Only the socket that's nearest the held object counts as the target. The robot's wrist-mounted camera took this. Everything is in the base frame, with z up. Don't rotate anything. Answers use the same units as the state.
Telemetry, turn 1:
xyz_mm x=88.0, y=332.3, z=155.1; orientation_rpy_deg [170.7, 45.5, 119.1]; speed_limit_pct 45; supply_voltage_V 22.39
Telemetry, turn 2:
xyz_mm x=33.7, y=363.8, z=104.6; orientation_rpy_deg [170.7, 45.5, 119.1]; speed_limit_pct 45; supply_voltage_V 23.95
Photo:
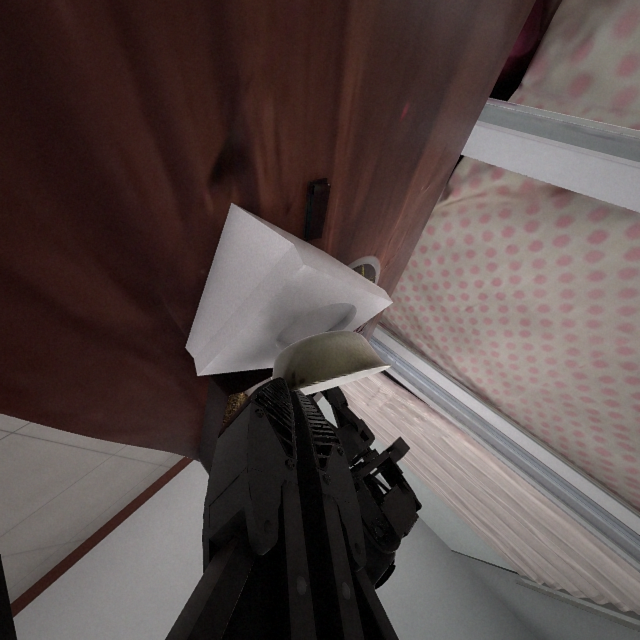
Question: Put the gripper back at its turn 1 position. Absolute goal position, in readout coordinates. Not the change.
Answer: x=88.0, y=332.3, z=155.1
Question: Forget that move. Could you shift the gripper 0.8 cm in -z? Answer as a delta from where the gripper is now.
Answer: x=0.0, y=0.0, z=-8.0
